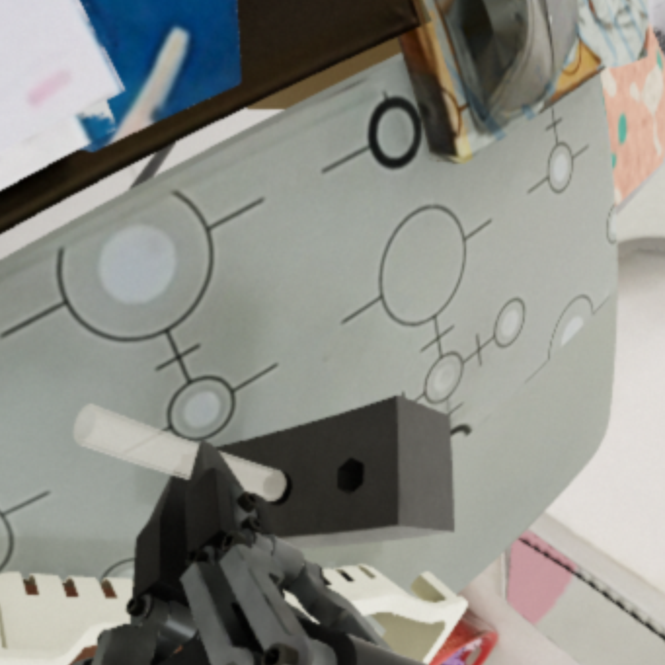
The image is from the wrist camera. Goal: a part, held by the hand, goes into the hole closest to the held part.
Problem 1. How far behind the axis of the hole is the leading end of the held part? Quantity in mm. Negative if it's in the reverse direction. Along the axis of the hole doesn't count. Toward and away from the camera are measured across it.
2.0

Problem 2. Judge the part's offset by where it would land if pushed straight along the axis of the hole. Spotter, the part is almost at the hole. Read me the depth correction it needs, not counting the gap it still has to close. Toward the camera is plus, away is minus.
+2.0 mm

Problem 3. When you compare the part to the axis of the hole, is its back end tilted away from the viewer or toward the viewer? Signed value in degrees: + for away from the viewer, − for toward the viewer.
-8.6

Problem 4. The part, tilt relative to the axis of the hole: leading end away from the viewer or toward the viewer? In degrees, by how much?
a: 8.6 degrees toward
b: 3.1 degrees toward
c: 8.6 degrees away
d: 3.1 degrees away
c

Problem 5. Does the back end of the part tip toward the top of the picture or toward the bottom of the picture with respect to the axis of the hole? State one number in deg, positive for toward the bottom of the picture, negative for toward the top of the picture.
-1.9

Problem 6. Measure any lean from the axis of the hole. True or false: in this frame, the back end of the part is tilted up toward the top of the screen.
True
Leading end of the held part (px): (272, 485)
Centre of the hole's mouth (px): (279, 488)
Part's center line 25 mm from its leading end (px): (229, 473)
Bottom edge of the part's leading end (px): (268, 501)
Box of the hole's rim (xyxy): [267, 471, 292, 505]
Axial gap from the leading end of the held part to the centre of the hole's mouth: 2.0 mm
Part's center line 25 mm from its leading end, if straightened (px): (222, 473)
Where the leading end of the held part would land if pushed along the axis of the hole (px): (276, 486)
